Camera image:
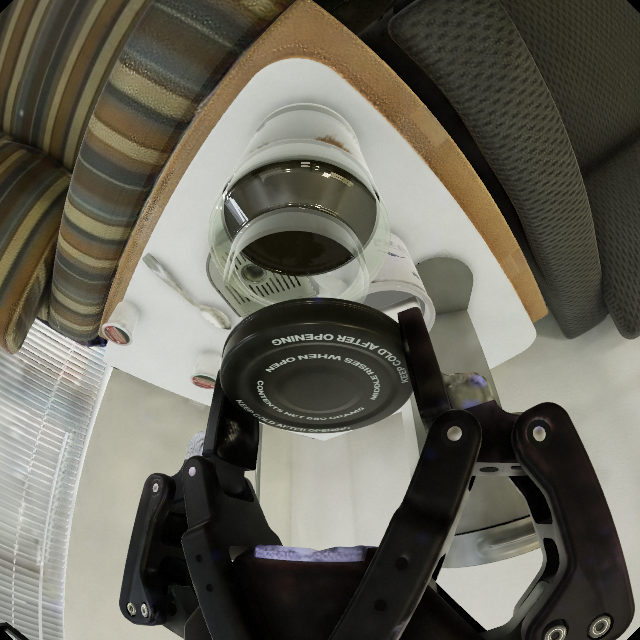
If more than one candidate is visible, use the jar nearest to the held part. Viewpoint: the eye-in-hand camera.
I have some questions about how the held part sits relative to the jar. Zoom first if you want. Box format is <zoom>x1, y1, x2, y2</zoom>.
<zoom>150, 170, 460, 480</zoom>
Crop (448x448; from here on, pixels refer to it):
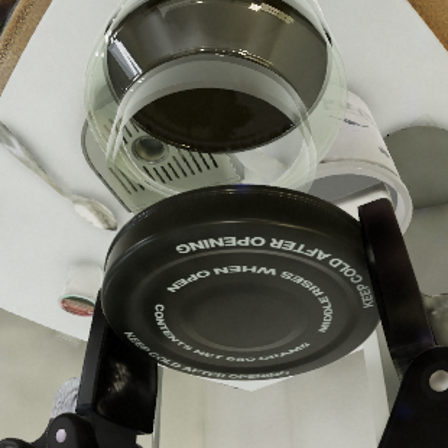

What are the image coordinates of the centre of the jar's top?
(211, 171)

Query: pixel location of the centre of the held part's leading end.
(243, 289)

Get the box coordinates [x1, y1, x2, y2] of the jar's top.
[105, 80, 317, 236]

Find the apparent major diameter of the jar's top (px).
211

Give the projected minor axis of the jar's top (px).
156

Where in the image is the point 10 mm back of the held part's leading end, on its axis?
(243, 324)

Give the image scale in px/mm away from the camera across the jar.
2.6

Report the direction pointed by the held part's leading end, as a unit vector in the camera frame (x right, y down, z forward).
[0.00, -0.70, 0.71]

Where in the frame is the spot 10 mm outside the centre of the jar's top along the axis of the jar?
(209, 197)

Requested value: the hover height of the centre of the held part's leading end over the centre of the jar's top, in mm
35.3

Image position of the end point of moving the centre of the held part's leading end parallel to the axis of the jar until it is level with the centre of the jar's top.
(241, 185)

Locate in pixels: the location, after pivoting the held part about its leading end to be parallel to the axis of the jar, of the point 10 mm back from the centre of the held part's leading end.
(244, 326)

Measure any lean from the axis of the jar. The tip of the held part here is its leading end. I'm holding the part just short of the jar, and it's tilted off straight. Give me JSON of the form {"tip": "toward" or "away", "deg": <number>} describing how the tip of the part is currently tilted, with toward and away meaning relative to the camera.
{"tip": "away", "deg": 5}

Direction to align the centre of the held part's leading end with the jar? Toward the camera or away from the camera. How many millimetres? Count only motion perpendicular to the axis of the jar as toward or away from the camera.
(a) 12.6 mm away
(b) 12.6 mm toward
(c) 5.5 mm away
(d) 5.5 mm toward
d

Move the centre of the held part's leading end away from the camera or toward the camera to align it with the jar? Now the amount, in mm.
5.5 mm toward

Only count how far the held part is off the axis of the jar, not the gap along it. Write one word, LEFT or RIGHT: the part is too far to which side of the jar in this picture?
RIGHT

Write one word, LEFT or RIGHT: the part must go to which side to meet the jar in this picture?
LEFT

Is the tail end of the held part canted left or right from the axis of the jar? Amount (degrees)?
2 degrees left
